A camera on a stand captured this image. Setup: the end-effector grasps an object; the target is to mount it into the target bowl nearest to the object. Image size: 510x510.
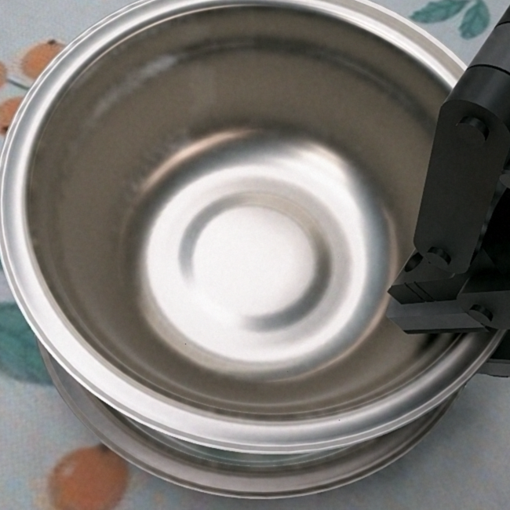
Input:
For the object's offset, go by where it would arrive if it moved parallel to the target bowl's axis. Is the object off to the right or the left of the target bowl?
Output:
It's off to the left.
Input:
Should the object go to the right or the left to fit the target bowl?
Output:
It should go to the right.
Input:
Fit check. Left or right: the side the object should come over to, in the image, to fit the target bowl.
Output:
Right
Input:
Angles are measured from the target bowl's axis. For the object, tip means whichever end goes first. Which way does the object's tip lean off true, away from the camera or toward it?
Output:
Away
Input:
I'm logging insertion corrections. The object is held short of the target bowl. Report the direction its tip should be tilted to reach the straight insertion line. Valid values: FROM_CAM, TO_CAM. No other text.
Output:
TO_CAM
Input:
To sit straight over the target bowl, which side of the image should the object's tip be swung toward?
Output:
Right
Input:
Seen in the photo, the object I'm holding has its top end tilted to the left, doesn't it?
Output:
No
